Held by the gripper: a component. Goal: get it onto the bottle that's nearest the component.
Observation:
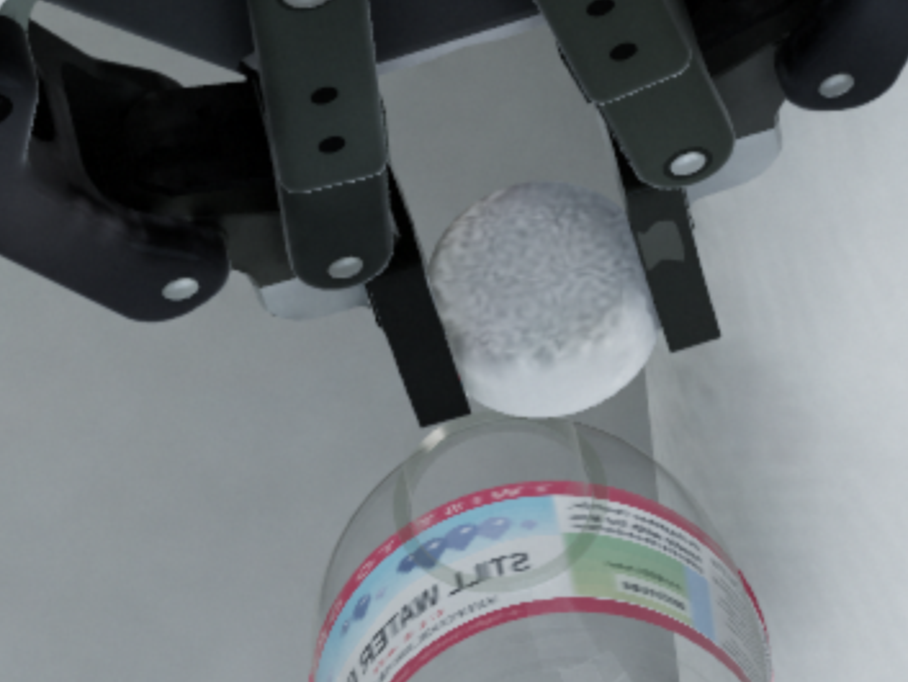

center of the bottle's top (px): [490, 453]
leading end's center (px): [549, 319]
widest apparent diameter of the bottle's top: 178 px
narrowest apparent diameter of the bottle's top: 146 px
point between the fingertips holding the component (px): [547, 314]
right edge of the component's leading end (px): [661, 293]
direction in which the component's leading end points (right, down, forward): [0.20, 0.46, 0.87]
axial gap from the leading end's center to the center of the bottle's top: 14.6 mm
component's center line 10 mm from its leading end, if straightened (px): [540, 273]
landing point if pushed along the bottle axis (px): [561, 385]
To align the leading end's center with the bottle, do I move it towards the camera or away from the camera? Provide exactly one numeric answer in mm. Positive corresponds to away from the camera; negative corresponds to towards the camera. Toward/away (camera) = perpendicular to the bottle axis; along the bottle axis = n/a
-8.1
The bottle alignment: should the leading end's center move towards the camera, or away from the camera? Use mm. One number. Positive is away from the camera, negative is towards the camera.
-8.1
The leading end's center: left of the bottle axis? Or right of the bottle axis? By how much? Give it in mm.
right, 10.4 mm
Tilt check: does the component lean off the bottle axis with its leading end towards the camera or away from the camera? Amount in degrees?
away, 3 degrees
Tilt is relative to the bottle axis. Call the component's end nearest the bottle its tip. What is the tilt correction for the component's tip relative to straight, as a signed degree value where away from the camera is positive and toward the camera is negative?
-3°
